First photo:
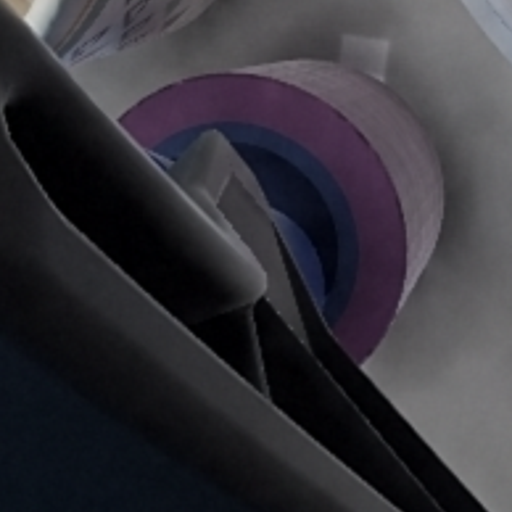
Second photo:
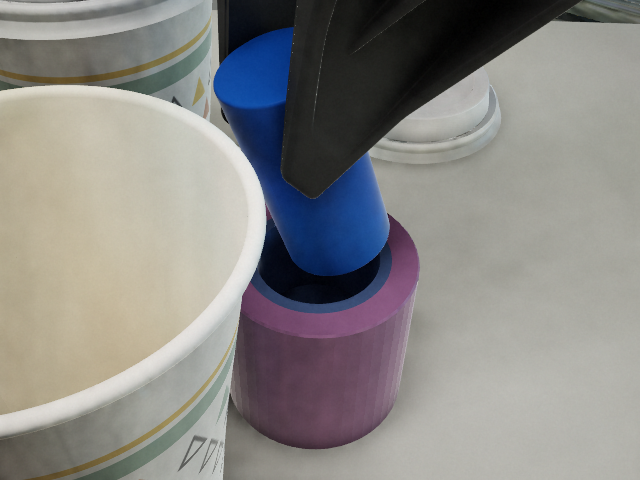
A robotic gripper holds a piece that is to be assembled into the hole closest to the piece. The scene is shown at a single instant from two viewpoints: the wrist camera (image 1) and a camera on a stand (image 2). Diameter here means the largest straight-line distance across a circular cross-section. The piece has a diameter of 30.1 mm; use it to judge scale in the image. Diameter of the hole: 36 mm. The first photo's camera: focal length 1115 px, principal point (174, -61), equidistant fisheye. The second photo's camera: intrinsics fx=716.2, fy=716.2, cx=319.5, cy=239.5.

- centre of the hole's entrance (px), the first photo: (231, 248)
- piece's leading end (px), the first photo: (234, 291)
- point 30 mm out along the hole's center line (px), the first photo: (168, 289)
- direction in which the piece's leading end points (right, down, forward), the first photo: [0.35, 0.35, 0.87]
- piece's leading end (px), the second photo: (338, 235)
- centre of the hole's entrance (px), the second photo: (318, 256)
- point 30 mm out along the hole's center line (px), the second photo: (320, 174)
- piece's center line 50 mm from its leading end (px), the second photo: (286, 95)
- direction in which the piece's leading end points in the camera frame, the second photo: [0.26, 0.65, 0.71]
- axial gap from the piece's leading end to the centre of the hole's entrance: 5.6 mm
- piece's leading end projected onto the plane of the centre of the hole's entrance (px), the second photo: (337, 249)
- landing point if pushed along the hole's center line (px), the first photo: (244, 283)
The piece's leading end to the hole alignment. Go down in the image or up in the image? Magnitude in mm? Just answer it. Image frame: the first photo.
up, 5.9 mm
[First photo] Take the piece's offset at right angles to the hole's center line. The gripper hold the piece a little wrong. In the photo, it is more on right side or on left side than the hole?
Right side
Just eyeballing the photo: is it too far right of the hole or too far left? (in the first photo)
It's too far right.
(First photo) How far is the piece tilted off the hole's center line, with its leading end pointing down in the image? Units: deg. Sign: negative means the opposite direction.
17
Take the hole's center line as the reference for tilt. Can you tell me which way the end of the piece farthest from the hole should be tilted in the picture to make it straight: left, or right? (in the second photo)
Right
